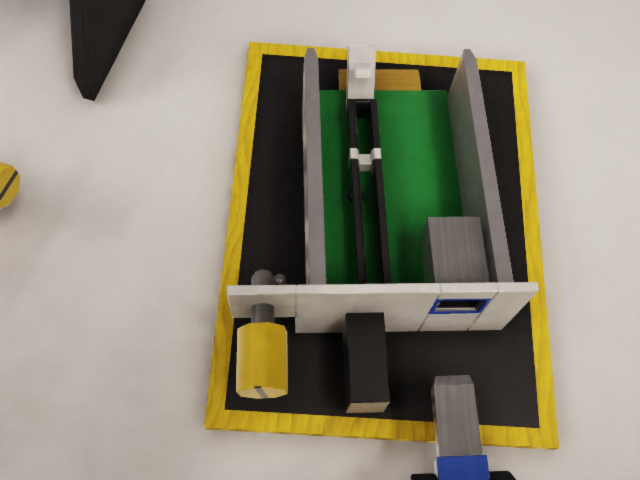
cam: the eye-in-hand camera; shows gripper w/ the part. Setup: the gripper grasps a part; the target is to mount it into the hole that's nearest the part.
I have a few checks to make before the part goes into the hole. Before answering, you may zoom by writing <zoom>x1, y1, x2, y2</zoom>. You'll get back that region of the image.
<zoom>250, 180, 550, 480</zoom>
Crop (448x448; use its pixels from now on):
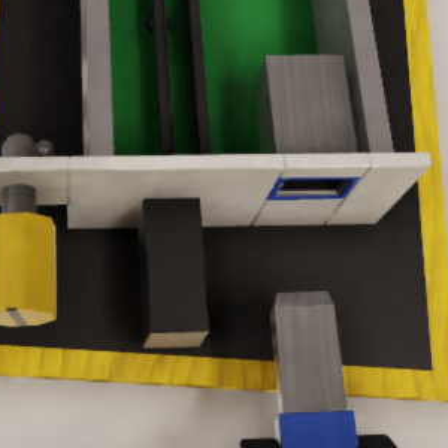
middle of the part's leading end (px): [299, 295]
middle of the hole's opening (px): [312, 189]
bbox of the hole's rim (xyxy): [275, 180, 351, 198]
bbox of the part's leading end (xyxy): [271, 290, 329, 301]
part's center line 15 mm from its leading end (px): [308, 372]
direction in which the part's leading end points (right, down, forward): [-0.02, -0.91, 0.42]

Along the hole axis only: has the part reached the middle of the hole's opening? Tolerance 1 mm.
no
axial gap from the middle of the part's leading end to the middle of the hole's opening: 21.4 mm
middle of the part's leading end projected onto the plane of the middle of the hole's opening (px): [288, 195]

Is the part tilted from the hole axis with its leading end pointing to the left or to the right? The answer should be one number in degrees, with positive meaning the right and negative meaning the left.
0.4

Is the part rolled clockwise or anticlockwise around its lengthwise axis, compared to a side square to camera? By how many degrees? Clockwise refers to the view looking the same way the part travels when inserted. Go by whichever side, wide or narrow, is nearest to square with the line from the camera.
clockwise, 6.4°

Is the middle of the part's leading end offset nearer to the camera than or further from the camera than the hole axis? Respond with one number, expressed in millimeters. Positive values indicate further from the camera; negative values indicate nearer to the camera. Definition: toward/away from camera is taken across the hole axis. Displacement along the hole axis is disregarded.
2.3
